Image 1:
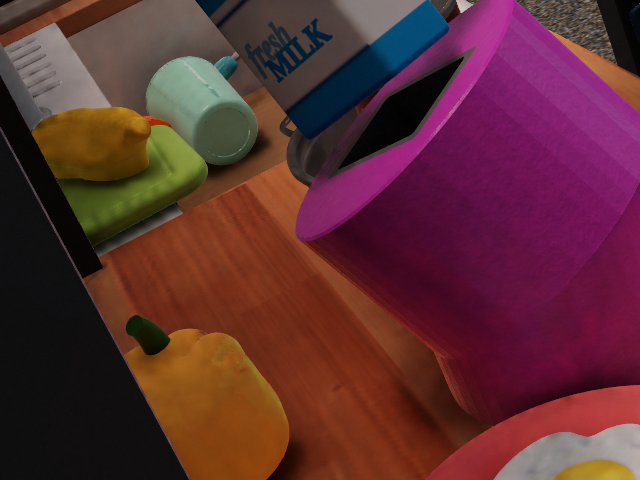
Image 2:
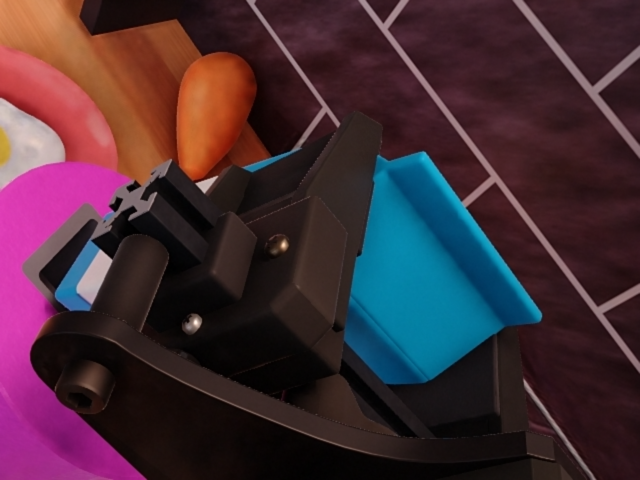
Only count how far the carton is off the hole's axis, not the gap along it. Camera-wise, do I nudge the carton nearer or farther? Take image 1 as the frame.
nearer
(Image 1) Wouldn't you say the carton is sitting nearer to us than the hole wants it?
No
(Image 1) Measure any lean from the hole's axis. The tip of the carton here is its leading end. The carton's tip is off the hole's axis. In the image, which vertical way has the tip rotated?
Down
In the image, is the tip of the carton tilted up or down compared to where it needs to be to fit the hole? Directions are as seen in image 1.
down
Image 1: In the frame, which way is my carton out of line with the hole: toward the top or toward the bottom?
top
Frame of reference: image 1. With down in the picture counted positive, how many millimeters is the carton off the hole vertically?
-2 mm
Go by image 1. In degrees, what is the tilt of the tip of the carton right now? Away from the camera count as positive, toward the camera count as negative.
-10°
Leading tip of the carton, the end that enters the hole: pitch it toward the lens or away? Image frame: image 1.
Away
